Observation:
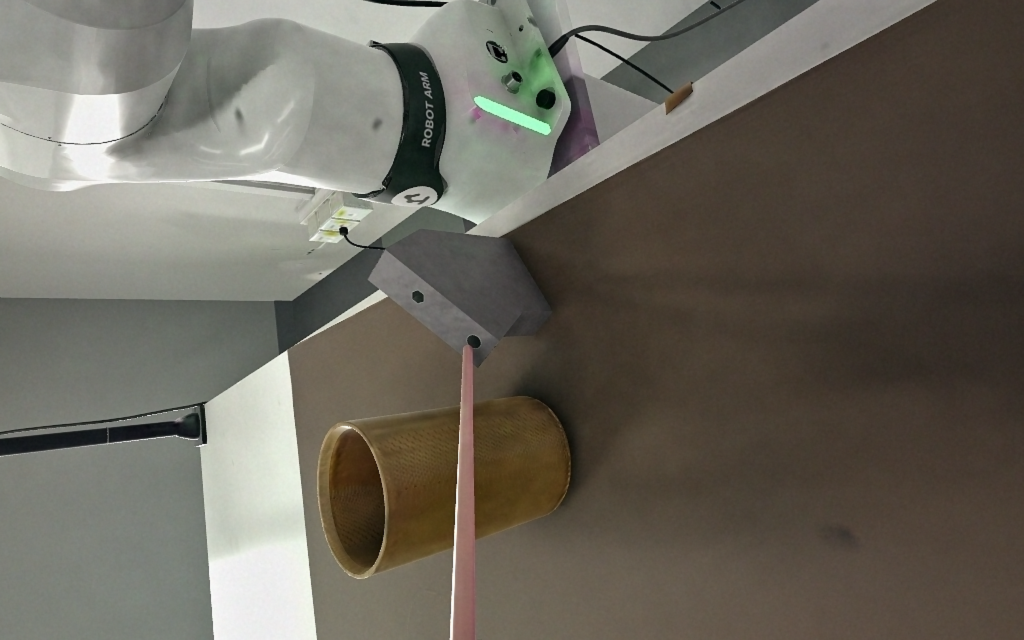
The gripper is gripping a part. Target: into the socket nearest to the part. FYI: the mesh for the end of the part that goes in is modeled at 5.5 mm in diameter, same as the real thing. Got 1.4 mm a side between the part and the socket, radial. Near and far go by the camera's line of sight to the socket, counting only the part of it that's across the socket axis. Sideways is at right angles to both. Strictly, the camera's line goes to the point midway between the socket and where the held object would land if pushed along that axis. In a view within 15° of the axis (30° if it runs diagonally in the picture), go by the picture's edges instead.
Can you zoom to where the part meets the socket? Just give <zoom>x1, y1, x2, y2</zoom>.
<zoom>410, 280, 510, 380</zoom>
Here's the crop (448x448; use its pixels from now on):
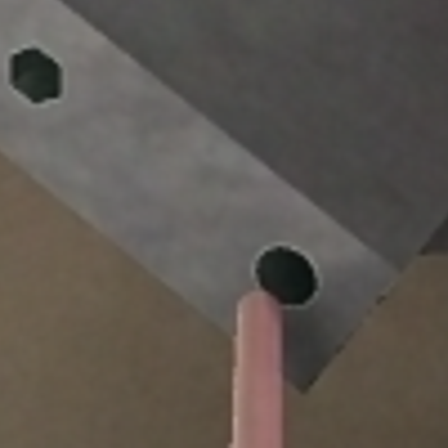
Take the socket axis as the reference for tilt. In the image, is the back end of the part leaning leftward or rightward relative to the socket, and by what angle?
Rightward, 19°
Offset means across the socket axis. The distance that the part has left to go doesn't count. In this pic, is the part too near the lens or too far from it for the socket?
Too far
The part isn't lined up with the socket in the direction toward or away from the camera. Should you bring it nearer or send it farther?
Nearer
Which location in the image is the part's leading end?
[259, 303]
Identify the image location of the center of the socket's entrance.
[286, 276]
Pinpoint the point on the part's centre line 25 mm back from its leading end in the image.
[257, 410]
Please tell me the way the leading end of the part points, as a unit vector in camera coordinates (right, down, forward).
[-0.06, -0.46, 0.89]
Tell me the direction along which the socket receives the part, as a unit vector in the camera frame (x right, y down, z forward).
[0.32, -0.40, 0.86]
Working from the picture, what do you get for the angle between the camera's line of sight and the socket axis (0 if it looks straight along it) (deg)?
35°
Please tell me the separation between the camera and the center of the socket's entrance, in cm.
32.4 cm
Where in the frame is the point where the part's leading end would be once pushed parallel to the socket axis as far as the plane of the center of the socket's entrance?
[269, 291]
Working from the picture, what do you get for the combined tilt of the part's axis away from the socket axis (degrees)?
22°
